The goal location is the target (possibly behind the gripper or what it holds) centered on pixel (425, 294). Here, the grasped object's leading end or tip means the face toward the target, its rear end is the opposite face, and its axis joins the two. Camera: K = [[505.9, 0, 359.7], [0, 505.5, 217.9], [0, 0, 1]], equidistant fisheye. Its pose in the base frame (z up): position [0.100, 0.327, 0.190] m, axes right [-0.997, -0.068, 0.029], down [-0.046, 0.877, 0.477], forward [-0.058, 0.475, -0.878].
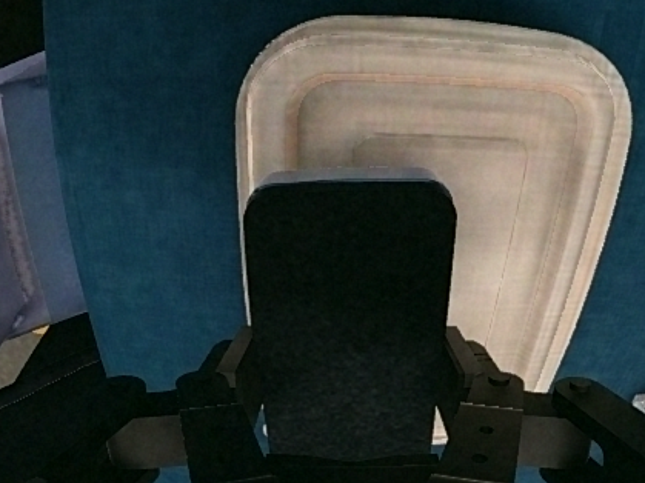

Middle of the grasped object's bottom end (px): [348, 336]
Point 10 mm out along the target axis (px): [429, 312]
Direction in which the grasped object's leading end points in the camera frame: [-0.03, -0.36, 0.93]
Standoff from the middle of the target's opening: 14 mm
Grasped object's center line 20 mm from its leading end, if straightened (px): [349, 380]
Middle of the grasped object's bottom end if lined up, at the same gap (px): [431, 320]
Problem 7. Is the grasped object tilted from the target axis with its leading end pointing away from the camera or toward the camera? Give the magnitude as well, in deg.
Away, 8 degrees
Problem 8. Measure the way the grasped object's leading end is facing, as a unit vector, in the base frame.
[-0.01, 0.13, -0.99]
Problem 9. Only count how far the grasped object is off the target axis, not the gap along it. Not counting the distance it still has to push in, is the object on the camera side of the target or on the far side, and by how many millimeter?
On the far side, 3 mm.
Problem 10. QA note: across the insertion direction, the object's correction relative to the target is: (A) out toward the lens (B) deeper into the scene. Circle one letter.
A
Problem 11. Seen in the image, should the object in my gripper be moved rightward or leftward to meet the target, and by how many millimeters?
Rightward, 27 mm
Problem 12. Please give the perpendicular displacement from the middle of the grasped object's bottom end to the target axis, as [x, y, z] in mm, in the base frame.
[-26.5, -7.7, 0.0]
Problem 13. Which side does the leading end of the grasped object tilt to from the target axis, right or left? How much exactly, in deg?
Left, 1 degree
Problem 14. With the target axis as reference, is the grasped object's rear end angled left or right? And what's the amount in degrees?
Right, 1 degree
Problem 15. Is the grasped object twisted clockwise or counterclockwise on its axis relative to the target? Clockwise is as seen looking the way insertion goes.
Counterclockwise
